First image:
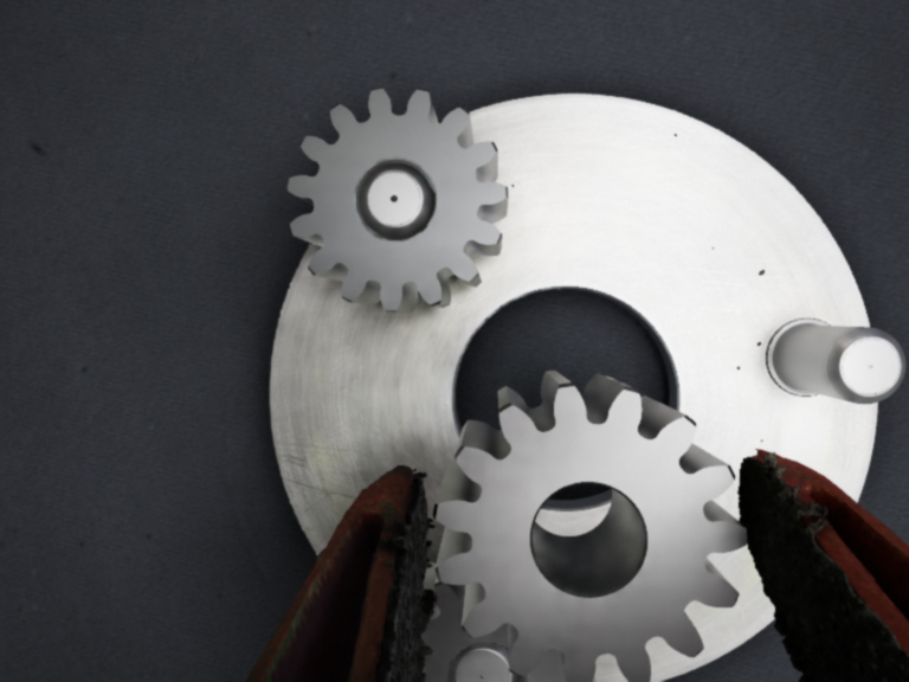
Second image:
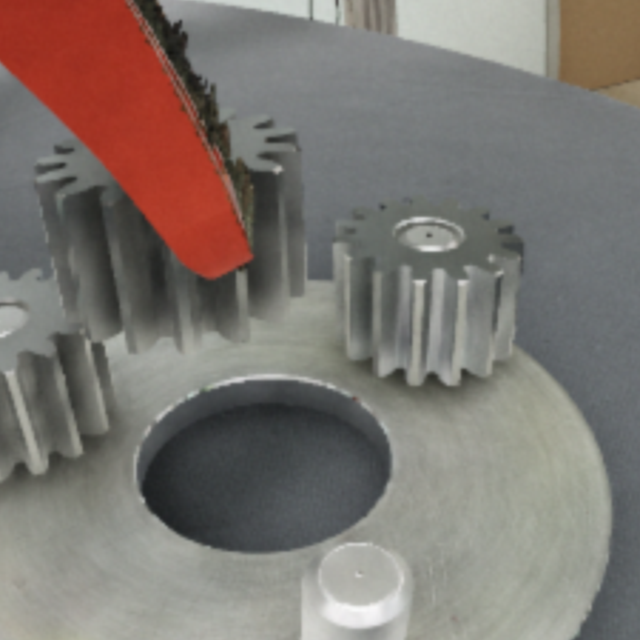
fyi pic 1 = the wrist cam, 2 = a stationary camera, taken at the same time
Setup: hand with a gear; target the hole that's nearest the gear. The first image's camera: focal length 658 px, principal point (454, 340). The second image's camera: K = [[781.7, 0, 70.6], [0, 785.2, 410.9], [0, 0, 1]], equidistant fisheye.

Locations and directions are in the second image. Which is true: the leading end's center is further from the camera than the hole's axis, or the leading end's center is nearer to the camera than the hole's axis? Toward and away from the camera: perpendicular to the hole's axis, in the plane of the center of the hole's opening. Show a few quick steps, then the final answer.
Leading end at (183, 286), hole at (263, 453)
Gap along the axis ≈ 36.7 mm
Pushed straight in, it lands at (205, 448)
Its miss has a component of 11.1 px further from the camera
Scale that way ≈ 3.37 px/mm
Offset = 11.1 / 3.37 = 3.3 mm
Final answer: Further
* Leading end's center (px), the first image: (567, 492)
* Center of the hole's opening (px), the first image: (564, 399)
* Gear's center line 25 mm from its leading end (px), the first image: (588, 539)
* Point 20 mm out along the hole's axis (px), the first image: (574, 412)
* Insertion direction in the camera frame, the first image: [0.07, -0.04, 1.00]
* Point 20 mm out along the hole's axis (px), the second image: (257, 369)
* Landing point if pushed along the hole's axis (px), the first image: (550, 448)
